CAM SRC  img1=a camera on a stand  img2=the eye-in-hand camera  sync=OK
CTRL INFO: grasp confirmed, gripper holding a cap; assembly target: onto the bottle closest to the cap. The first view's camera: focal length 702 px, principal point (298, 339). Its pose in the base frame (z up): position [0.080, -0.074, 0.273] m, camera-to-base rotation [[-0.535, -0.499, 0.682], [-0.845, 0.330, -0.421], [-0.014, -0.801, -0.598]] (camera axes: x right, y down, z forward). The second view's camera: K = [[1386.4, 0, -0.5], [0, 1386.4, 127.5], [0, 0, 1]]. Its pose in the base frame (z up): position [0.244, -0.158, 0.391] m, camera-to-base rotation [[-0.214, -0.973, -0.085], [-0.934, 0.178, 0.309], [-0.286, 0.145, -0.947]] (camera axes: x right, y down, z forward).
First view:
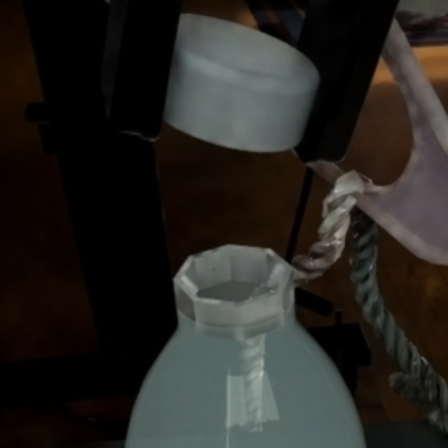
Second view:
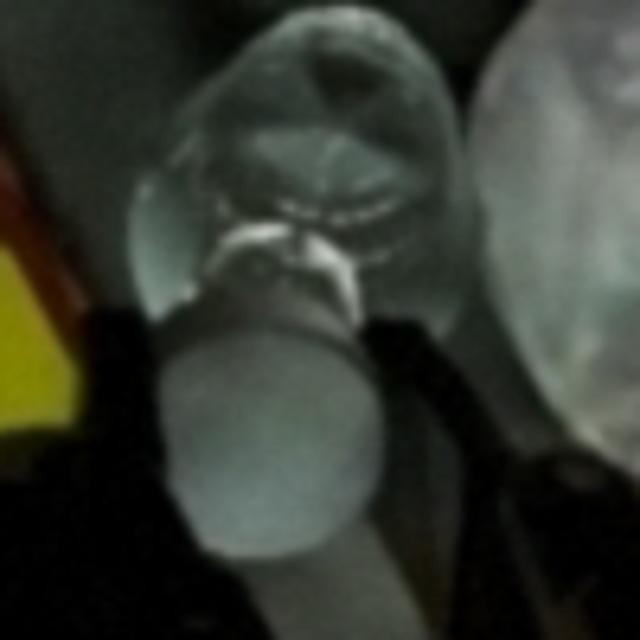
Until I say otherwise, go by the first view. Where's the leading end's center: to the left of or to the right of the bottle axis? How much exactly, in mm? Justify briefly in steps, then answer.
Leading end at (222, 112), bottle at (233, 273)
Gap along the axis ≈ 33.3 mm
Pushed straight on, it lands at (235, 273)
Its miss has a component of 1.7 px to the right
Scale that way ≈ 4.88 px/mm
Offset = 1.7 / 4.88 = 0.3 mm
Final answer: Right, 0.3 mm
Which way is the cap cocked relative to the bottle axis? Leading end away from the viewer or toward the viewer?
Away
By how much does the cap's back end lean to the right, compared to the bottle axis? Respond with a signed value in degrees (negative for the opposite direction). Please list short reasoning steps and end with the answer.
Leading end at (222, 112)
10 mm back along its center line: (236, 56)
If it were straight, that would be at (217, 53)
The difference has a component of 18.3 px to the right
At about 5.94 px/mm, that's 18.3 / 5.94 = 3.1 mm
Its back end leans asin(3.1 / 10) = 18° that way, so its leading end points to the left
Final answer: 18
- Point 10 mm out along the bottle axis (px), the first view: (230, 229)
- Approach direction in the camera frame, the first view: [0.01, 0.80, 0.60]
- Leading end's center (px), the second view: (243, 398)
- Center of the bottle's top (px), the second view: (270, 317)
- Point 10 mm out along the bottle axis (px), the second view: (262, 338)
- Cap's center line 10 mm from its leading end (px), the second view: (259, 438)
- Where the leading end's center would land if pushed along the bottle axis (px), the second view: (271, 320)
